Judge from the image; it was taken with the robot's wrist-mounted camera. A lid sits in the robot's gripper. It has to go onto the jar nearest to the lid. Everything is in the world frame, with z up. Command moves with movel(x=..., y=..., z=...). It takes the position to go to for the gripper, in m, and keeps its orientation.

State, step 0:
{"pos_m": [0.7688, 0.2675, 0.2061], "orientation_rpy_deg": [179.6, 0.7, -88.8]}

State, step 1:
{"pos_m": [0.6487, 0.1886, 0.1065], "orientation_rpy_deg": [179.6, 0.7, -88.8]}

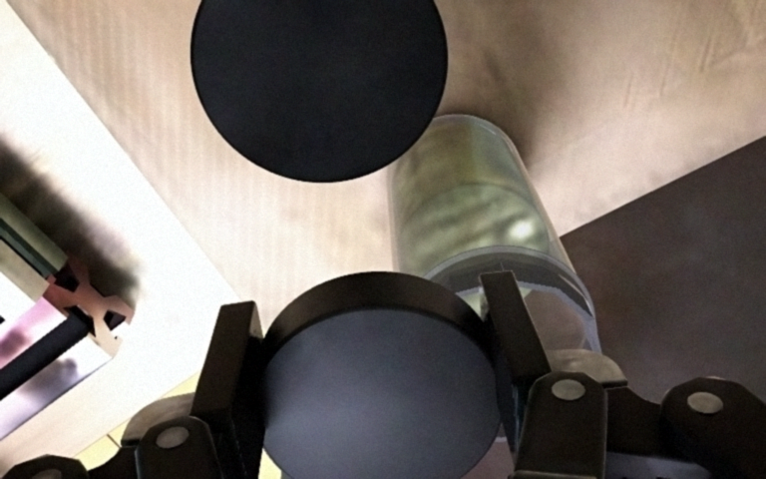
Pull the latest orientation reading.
[179.6, 0.7, -88.8]

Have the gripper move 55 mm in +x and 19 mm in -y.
movel(x=0.7037, y=0.1696, z=0.1065)

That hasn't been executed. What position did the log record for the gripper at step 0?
[0.7688, 0.2675, 0.2061]

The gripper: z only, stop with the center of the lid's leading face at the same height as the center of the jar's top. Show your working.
Now at [0.6487, 0.1886, 0.1065]
Move by [0.0000, 0.0000, -0.0066]
x: 0.6487 + 0.0000 = 0.6487
y: 0.1886 + 0.0000 = 0.1886
z: 0.1065 - 0.0066 = 0.0999
Answer: movel(x=0.6487, y=0.1886, z=0.0999)
